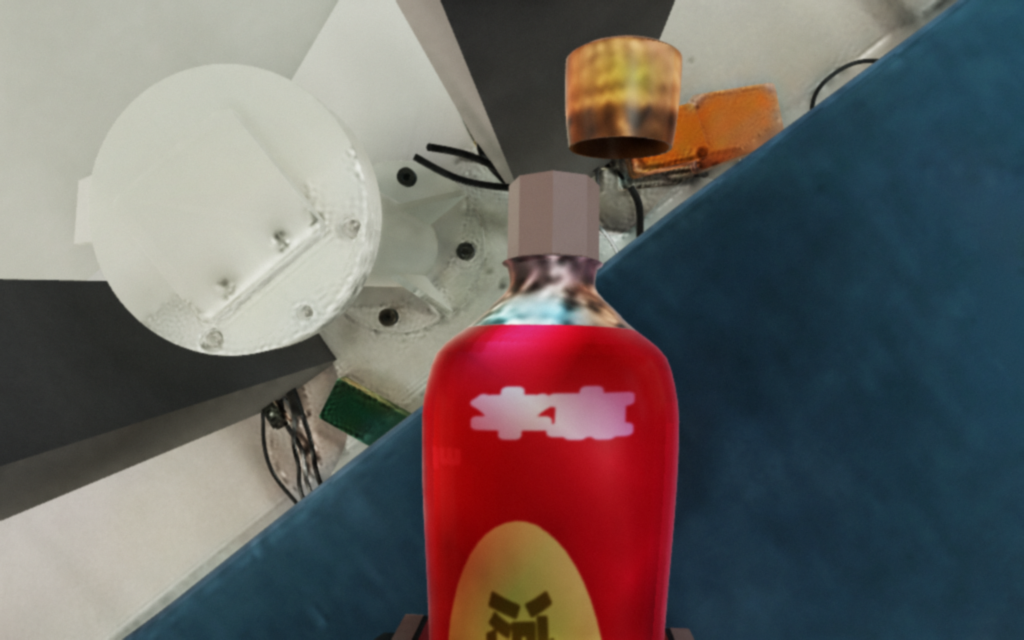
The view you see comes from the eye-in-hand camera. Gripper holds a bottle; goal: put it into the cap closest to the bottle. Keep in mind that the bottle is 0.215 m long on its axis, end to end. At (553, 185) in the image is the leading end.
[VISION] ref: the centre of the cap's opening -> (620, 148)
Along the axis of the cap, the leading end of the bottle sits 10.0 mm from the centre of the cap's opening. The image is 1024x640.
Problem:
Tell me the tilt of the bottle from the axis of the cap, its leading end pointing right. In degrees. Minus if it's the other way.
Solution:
-1
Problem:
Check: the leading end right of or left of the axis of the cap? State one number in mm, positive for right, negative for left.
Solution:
-17.6
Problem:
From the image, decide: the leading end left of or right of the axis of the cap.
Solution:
Left
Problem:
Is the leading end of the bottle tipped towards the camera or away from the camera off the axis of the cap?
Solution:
Away
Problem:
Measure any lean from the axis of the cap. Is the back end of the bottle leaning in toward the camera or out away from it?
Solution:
toward
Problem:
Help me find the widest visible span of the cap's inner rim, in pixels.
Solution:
98 px
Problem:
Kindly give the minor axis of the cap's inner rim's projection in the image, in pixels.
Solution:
22 px
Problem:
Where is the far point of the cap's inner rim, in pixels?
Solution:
(617, 158)
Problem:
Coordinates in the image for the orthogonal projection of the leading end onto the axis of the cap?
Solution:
(618, 185)
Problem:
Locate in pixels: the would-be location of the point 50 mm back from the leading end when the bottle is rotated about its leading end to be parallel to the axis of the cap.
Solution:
(547, 365)
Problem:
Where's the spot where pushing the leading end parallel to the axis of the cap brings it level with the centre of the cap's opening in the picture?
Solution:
(555, 148)
